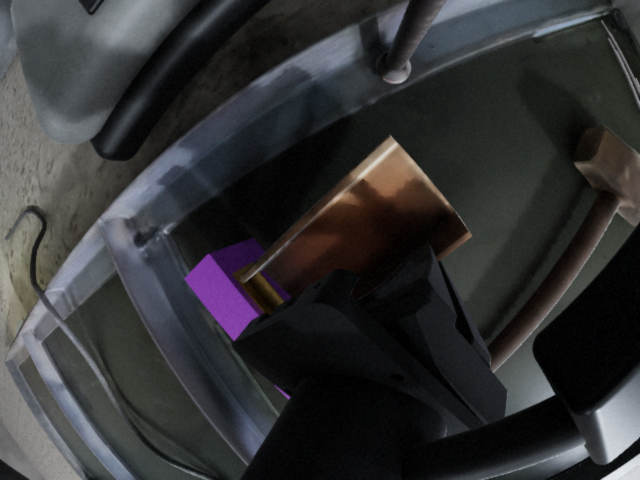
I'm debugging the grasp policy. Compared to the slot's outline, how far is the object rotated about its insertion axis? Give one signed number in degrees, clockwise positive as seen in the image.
-8°
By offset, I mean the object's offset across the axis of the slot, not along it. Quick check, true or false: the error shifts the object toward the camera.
True
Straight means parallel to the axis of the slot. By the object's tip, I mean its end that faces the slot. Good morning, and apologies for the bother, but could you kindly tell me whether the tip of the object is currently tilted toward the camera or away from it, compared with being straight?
Away
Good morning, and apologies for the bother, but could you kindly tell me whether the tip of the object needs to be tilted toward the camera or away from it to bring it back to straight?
Toward
